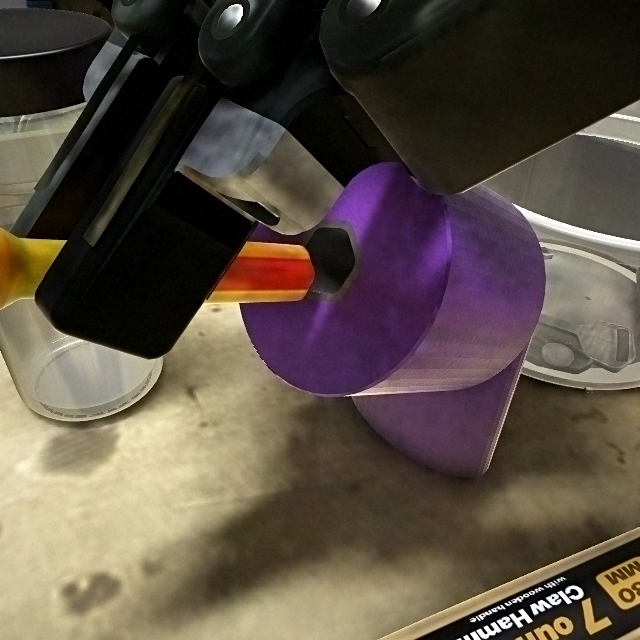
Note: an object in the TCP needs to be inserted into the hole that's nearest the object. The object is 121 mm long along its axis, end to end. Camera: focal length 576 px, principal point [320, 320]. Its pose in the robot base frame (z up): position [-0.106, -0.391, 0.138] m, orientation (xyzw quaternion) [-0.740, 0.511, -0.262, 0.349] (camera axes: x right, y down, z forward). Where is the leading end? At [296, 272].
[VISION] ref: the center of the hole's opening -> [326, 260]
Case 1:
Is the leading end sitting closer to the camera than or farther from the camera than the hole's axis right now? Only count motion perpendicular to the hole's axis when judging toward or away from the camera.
Farther
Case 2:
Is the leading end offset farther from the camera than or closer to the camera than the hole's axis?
Farther
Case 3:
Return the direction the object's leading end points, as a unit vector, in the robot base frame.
[0.80, -0.45, -0.39]
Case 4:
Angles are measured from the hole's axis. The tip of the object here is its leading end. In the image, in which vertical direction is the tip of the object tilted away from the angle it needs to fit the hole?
Up
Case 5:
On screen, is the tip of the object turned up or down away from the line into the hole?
up
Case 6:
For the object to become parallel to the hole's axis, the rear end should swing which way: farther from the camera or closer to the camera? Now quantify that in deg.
1.5 deg closer
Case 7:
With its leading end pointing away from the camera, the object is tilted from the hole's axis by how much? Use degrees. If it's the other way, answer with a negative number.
-1.5
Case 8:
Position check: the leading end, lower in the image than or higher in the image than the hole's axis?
Lower
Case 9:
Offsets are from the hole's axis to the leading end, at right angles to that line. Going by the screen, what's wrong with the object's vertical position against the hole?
It's low
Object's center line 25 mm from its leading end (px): [192, 270]
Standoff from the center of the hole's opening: 0.0035 m
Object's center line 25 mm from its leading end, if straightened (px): [196, 253]
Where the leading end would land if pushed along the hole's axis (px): [307, 274]
